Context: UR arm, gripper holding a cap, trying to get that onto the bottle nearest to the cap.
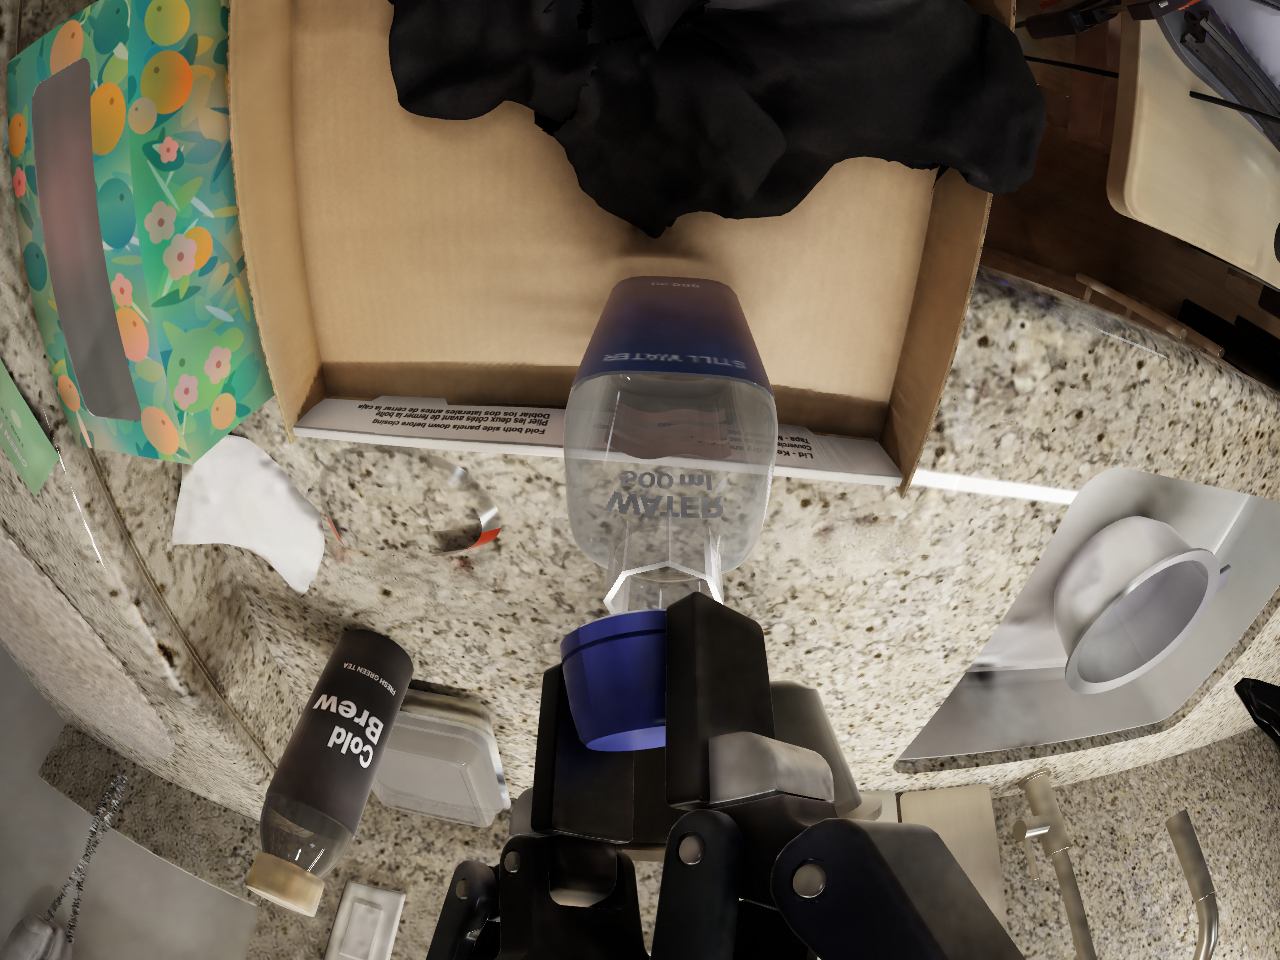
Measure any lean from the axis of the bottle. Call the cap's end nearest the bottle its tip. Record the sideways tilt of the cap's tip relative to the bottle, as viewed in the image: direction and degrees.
Left, 11°
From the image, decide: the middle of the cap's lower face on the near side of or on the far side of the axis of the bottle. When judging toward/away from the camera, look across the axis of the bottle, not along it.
far side
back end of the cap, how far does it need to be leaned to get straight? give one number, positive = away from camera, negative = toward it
-20°
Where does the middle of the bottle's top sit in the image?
(664, 605)
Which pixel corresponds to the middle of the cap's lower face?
(635, 637)
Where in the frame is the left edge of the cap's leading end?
(558, 645)
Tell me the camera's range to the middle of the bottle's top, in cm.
12.3 cm
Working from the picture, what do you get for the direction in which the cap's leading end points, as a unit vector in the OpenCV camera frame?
[-0.13, -0.81, 0.58]
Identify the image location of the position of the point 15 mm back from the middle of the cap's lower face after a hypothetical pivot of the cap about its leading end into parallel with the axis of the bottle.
(631, 697)
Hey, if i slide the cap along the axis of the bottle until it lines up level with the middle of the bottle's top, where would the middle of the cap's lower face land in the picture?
(638, 606)
